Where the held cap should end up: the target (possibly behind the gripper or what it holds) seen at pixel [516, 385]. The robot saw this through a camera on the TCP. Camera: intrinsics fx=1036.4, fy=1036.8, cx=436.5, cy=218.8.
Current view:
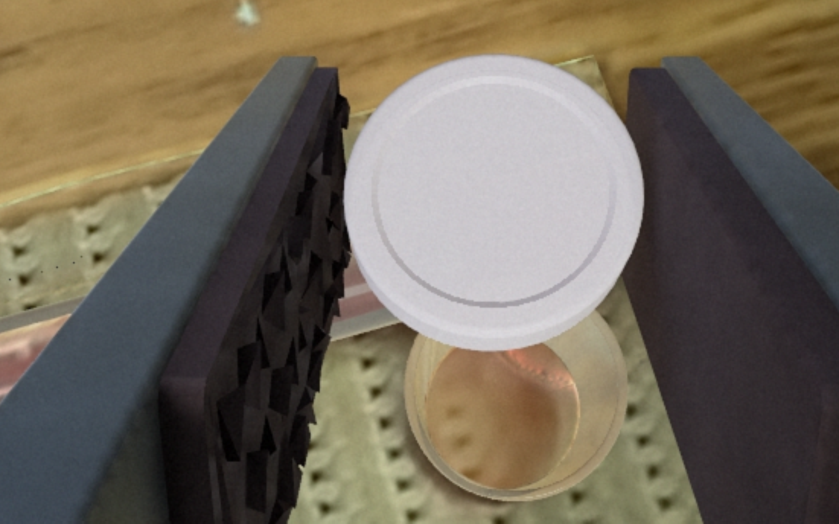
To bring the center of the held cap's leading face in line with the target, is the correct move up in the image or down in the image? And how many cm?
Down, 1.25 cm
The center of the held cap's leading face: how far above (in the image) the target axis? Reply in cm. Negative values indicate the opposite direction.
1.25
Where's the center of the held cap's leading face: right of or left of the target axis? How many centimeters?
Left, 0.30 cm
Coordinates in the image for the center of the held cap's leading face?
(491, 210)
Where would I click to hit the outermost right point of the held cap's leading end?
(635, 209)
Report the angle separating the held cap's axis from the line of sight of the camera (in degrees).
18 degrees
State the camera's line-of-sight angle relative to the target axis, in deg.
7 degrees
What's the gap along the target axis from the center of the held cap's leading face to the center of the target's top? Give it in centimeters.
Can't tell exactly when looking along the axis: probably 1.30 to 2.40 cm. A look from the side would settle it.
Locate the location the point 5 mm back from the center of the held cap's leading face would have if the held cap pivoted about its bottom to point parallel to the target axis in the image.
(493, 193)
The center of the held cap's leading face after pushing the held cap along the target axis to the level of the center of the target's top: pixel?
(483, 256)
